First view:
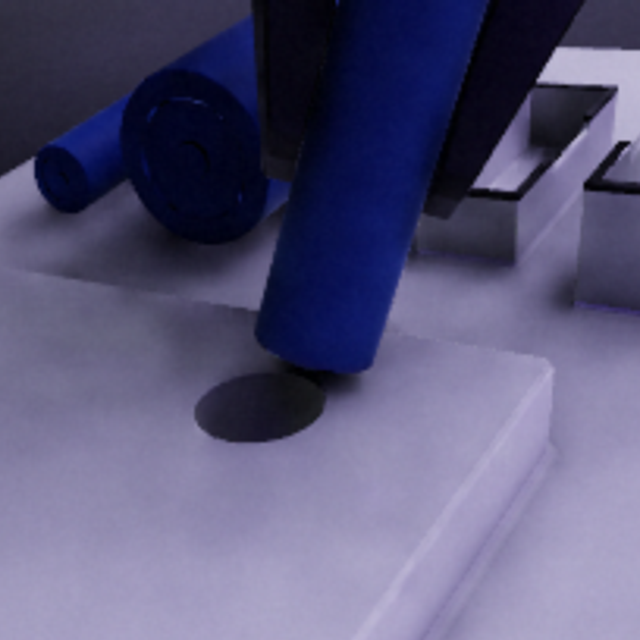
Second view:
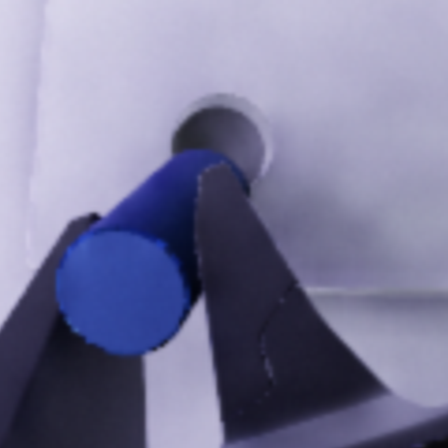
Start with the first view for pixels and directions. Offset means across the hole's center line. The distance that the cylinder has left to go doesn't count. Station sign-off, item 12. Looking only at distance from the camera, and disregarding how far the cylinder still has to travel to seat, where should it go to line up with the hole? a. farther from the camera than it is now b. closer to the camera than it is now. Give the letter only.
b

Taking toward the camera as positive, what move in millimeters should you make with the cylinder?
6.2 mm

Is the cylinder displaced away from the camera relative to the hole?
Yes

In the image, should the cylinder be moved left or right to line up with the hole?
Left

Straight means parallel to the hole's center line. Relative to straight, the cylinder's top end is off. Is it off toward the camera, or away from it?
away

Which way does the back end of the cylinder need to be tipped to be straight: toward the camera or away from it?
The back end needs to be tipped toward the camera.

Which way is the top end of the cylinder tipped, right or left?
It's tipped right.
